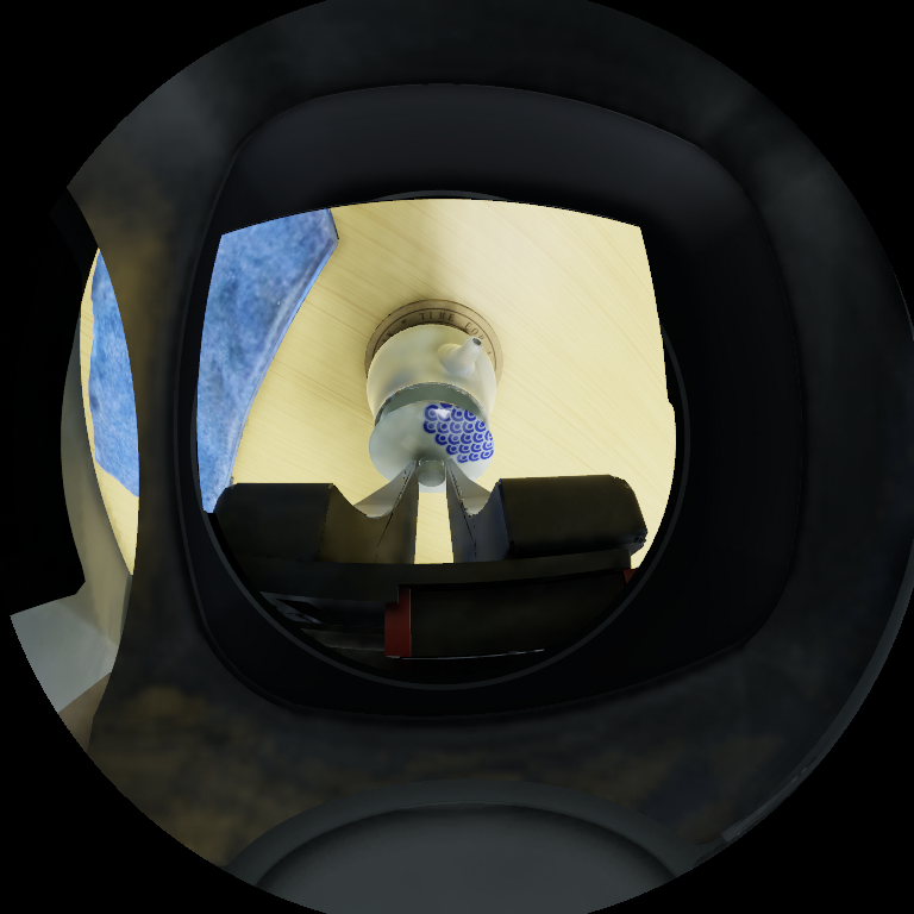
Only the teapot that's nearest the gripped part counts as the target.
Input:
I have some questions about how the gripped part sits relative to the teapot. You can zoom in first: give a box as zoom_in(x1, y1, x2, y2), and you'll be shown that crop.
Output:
zoom_in(320, 340, 530, 550)
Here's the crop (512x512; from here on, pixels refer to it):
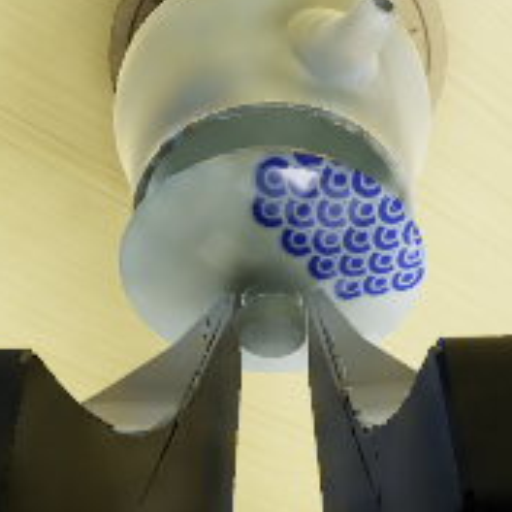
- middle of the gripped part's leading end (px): x=272, y=239
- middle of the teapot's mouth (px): x=272, y=229
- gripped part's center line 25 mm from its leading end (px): x=271, y=327
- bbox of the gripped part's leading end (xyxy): [153, 142, 391, 319]
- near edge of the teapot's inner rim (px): x=272, y=111
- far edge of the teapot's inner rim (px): x=274, y=326
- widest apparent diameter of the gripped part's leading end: 238 px
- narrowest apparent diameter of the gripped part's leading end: 176 px
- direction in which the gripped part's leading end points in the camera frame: [-0.05, -0.72, 0.69]
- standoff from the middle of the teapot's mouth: 4 mm
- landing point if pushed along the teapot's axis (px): x=272, y=229
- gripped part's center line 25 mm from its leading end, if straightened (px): x=273, y=319
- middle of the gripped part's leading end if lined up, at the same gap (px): x=272, y=239

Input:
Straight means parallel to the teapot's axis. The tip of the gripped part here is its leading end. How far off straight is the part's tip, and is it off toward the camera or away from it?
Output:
5.2°, toward the camera

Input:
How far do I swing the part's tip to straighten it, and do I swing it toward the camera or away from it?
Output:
5.2°, away from the camera
